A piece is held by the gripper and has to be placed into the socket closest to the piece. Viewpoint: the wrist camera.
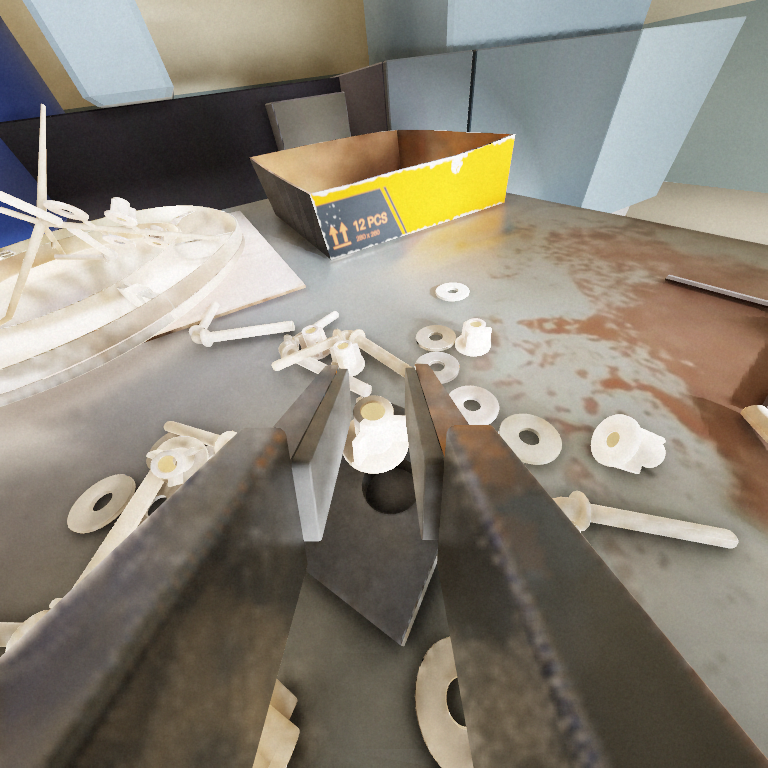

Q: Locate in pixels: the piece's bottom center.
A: (374, 442)

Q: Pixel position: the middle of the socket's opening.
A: (391, 483)

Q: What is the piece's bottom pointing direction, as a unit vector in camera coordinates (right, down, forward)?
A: [0.01, 0.69, 0.72]

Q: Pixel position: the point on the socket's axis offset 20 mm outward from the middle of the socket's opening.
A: (386, 459)

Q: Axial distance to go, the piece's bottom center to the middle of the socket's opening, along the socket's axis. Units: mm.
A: 26.4 mm

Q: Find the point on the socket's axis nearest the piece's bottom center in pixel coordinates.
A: (384, 450)

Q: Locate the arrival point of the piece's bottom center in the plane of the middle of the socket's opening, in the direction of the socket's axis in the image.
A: (383, 475)

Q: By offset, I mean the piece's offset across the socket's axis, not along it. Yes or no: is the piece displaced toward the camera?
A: No

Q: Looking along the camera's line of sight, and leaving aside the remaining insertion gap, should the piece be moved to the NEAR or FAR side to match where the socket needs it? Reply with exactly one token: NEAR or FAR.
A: NEAR

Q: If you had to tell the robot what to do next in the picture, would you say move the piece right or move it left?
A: I'd say move it right.

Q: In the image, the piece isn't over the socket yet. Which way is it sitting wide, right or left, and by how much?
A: Left, 2.6 mm

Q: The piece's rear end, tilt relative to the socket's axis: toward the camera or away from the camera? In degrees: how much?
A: toward, 1°

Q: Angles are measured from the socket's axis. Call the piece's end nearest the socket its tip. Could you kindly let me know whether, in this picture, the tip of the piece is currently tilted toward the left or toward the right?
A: The tip is tilted toward the left.

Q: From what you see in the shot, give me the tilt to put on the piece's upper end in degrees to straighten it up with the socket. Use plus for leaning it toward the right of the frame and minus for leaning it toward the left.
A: -6°
